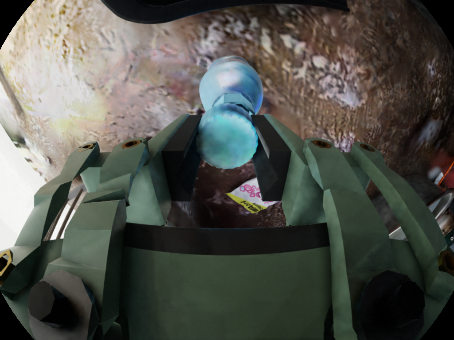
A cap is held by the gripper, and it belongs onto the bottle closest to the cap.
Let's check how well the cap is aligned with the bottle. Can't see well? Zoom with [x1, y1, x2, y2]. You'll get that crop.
[190, 90, 290, 190]
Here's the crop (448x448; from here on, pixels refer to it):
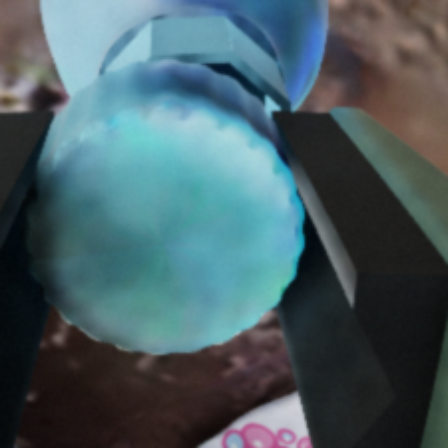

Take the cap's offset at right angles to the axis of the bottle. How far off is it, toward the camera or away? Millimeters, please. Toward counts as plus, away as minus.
-2.9 mm

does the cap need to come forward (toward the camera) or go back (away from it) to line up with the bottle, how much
forward, 2.9 mm

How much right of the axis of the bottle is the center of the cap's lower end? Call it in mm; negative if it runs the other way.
-4.4

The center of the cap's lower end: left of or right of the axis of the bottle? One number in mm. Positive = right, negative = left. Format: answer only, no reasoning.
-4.4

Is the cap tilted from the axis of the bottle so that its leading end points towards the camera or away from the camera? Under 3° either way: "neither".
away

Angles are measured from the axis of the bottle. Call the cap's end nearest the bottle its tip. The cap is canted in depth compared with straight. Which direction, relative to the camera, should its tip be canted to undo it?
Toward the camera
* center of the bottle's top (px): [196, 141]
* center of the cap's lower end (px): [163, 174]
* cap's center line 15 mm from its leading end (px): [164, 226]
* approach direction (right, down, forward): [-0.01, -0.66, 0.75]
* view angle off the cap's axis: 22.7°
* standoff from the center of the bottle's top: 3.5 mm
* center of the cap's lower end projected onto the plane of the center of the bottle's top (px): [163, 162]
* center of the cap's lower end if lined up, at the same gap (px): [197, 153]
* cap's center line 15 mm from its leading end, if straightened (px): [164, 236]
